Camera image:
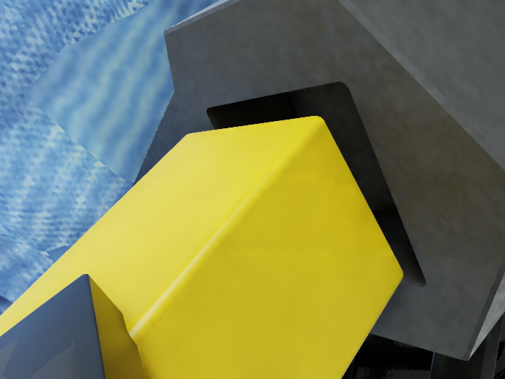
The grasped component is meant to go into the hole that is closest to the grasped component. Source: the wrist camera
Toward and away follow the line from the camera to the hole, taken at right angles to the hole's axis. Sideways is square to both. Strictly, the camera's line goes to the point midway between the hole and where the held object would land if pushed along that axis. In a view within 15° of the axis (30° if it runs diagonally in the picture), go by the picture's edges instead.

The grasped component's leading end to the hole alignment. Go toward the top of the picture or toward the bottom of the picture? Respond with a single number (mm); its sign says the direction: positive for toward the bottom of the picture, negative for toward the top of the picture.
0

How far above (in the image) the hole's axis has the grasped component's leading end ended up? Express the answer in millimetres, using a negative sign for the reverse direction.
0

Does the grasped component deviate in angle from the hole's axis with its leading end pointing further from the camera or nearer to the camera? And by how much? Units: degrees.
0°

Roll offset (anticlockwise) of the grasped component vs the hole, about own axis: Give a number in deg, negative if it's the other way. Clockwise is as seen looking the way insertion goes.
-2

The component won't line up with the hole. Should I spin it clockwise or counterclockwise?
Spin it 2° counterclockwise.

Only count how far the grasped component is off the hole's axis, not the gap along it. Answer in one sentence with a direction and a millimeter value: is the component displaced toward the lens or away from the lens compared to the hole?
It is displaced 5 mm toward the lens.

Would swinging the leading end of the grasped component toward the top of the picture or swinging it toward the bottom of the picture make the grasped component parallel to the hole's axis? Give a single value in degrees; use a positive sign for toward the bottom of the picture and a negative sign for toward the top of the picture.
9
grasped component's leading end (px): (291, 198)
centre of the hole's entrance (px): (306, 190)
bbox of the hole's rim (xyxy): [204, 80, 428, 288]
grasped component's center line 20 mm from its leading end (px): (207, 302)
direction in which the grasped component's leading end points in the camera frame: [0.59, -0.67, 0.46]
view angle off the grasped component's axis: 57°
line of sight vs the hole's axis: 56°
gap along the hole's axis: 6 mm
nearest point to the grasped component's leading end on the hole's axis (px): (281, 211)
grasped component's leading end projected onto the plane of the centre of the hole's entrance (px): (317, 176)
